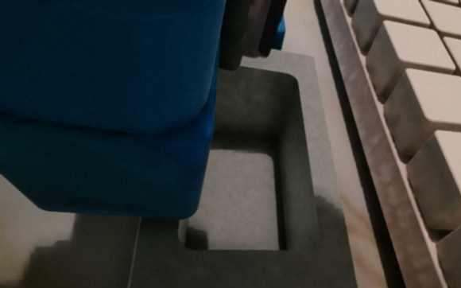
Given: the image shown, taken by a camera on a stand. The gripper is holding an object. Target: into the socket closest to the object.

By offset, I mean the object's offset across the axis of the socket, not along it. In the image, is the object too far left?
Yes

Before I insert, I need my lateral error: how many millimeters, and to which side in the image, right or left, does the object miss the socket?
28.4 mm, left

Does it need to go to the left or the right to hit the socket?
right

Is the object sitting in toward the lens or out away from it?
out

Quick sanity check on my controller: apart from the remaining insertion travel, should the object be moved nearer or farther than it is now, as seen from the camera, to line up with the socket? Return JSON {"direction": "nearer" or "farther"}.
{"direction": "nearer"}

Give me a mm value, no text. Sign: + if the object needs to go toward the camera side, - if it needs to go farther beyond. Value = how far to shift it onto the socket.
6.2

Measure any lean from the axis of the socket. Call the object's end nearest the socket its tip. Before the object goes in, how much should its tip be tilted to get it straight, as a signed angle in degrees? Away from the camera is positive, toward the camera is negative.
-14°

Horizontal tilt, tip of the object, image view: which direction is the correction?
Right
